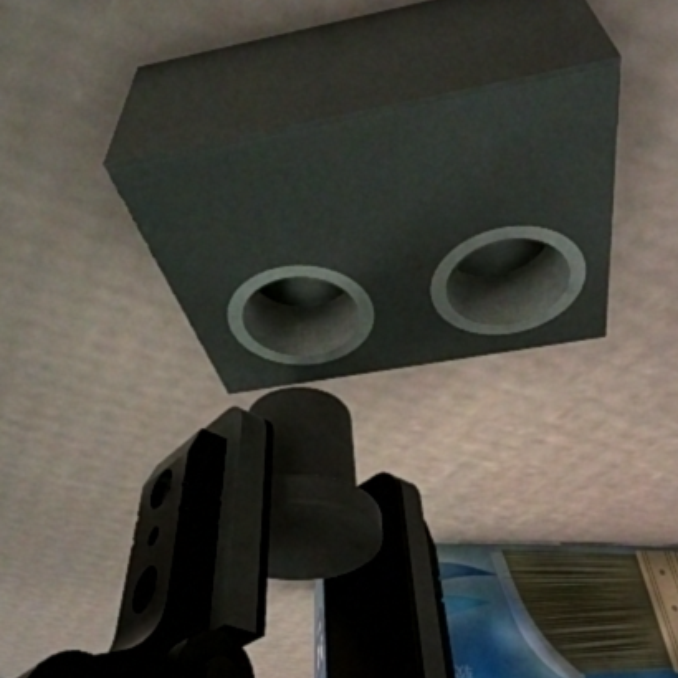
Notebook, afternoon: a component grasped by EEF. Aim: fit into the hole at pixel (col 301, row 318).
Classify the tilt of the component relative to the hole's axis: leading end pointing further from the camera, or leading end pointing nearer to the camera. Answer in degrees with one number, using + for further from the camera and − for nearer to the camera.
0.0

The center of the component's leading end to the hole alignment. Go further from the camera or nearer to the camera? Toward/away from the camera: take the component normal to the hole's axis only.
nearer

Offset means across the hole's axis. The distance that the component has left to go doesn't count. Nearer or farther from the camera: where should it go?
nearer

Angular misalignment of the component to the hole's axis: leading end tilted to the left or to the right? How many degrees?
0.2° left
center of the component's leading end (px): (299, 415)
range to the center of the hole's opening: 14.6 cm
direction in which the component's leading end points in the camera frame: [-0.01, -0.69, 0.72]
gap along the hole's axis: 12 mm
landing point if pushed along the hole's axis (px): (299, 367)
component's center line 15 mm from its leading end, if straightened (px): (297, 481)
